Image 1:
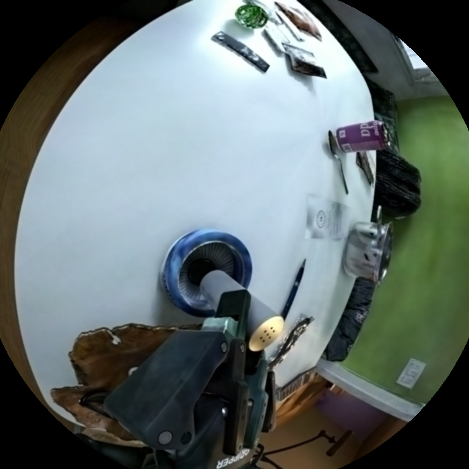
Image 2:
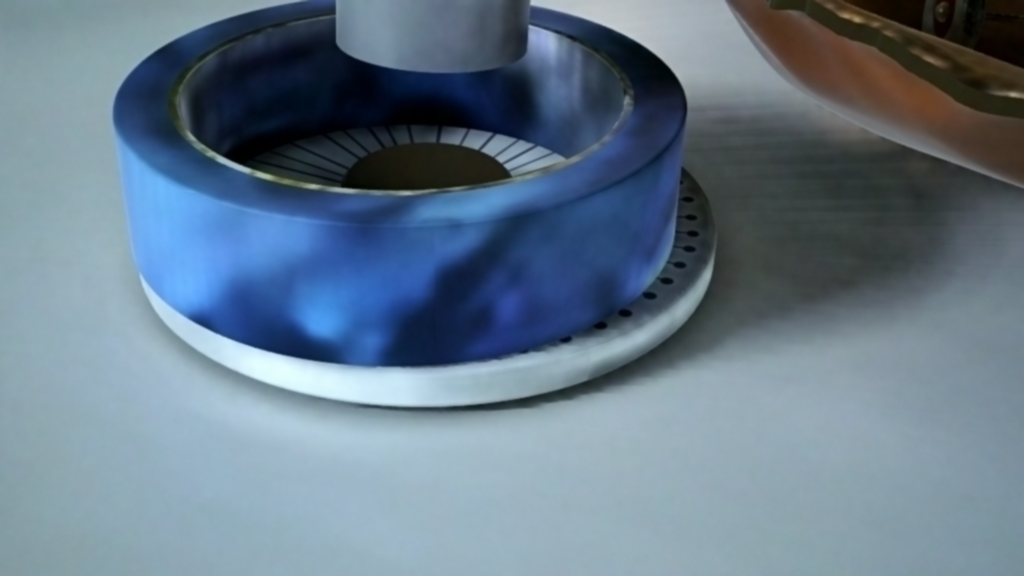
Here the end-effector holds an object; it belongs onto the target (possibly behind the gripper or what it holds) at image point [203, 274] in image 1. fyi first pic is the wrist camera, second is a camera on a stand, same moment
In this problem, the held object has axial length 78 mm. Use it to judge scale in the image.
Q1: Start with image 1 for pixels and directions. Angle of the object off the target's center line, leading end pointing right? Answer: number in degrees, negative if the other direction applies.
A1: -2
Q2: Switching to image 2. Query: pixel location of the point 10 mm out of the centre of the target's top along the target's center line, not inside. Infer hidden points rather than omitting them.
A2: (427, 124)
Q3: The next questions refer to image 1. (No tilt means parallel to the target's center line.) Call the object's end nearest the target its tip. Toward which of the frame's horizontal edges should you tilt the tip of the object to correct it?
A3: Toward the bottom edge
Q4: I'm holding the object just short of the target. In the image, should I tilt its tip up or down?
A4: Down
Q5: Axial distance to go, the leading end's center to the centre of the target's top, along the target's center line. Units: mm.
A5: 22.7 mm
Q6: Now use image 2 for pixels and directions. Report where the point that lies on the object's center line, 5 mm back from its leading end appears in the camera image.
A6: (433, 13)
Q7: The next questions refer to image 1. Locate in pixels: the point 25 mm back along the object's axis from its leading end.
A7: (227, 297)
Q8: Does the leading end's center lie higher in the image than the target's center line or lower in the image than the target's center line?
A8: Lower
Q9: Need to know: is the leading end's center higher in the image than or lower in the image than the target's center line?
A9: Lower
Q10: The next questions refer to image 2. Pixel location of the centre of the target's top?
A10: (427, 177)
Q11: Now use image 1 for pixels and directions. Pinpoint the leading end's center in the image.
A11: (214, 284)
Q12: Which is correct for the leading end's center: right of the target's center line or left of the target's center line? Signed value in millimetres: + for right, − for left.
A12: 2.5
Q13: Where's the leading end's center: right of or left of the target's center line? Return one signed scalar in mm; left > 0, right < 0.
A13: -2.5
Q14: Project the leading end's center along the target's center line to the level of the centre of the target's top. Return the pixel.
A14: (206, 276)
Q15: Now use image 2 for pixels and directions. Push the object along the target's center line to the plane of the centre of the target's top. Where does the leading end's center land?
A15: (433, 166)
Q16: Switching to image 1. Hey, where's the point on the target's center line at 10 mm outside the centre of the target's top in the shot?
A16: (207, 277)
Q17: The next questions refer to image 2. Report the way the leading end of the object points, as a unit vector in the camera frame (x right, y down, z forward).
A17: [-0.06, 0.89, 0.45]
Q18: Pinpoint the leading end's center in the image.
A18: (432, 42)
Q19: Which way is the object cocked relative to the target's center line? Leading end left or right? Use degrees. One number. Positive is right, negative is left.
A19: -3
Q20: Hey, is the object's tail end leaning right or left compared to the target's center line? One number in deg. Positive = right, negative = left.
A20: 3
